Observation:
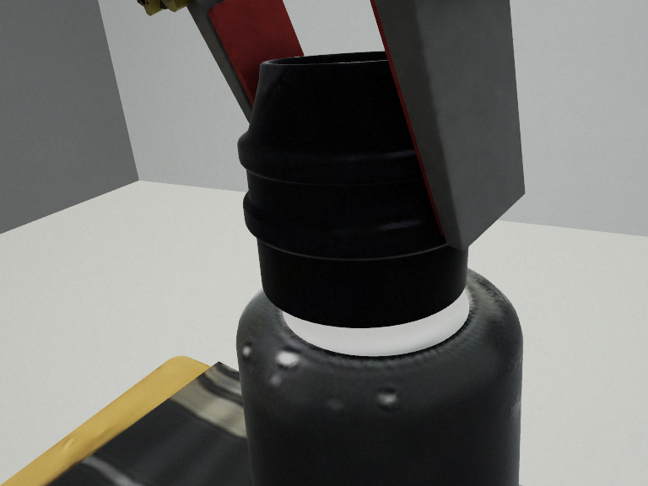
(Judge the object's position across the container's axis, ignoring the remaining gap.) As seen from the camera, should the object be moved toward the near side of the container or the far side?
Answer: near
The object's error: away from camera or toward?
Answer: Away from the camera.
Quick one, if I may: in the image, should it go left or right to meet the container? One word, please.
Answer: right
